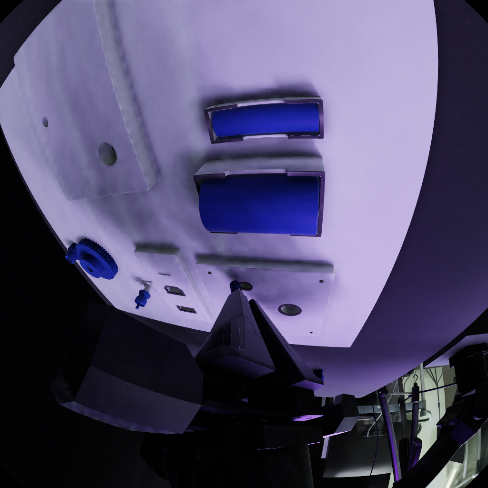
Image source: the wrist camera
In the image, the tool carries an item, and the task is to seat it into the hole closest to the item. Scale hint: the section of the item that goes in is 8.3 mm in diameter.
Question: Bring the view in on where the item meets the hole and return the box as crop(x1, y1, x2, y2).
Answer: crop(200, 220, 300, 320)
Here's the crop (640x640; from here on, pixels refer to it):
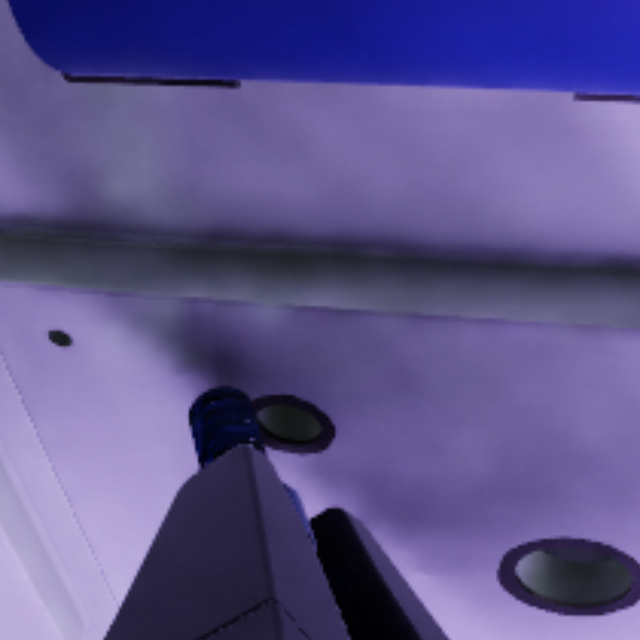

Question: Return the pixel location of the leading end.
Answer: (220, 412)

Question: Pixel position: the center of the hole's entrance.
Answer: (288, 425)

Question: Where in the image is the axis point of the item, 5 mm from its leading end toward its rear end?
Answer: (226, 436)

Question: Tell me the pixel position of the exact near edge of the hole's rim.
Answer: (294, 407)

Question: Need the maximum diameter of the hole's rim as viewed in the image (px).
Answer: 67 px

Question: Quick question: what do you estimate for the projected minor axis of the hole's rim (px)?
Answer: 37 px

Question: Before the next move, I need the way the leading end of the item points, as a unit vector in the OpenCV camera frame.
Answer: [-0.20, -0.46, 0.87]

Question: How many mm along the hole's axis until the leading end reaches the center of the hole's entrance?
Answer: 4.6 mm

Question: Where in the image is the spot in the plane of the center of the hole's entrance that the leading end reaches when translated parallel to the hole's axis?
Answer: (229, 384)

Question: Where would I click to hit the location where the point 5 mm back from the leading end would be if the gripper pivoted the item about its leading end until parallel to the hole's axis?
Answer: (209, 444)

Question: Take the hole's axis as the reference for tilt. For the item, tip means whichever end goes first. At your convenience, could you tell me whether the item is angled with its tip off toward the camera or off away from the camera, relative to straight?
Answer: Away

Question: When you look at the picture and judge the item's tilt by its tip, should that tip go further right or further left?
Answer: The tip should go further right.

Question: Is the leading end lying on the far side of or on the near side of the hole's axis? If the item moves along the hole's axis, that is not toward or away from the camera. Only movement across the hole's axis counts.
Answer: Near side

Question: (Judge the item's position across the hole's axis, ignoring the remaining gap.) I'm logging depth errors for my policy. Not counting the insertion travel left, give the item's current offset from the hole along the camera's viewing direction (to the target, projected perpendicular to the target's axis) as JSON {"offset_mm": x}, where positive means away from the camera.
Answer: {"offset_mm": -5.1}
